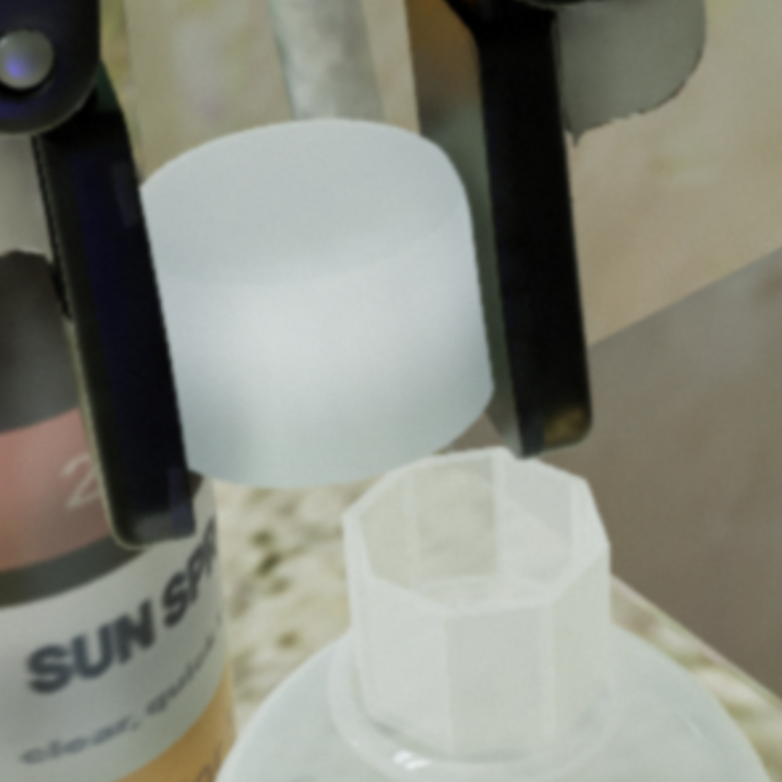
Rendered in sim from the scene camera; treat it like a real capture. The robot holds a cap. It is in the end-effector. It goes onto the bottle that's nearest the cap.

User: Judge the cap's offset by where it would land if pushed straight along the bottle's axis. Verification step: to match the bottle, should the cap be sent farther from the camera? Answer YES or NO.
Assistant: YES
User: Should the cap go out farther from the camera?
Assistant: Yes
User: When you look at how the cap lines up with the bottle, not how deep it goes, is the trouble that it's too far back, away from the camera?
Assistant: No
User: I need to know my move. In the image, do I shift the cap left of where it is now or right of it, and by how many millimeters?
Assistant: Right of it, 12.0 mm
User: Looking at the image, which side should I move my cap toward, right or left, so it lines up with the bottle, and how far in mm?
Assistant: Right, 12.0 mm
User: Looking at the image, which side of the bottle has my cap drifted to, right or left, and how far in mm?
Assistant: Left, 12.0 mm
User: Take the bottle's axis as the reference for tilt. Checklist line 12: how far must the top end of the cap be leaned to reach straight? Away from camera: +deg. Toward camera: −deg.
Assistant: -6.2°
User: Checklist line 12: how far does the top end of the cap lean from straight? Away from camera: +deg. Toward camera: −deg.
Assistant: 6.2°
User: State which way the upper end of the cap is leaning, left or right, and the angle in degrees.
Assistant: Left, 3.0 degrees
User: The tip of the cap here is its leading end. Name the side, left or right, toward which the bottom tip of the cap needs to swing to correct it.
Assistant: left
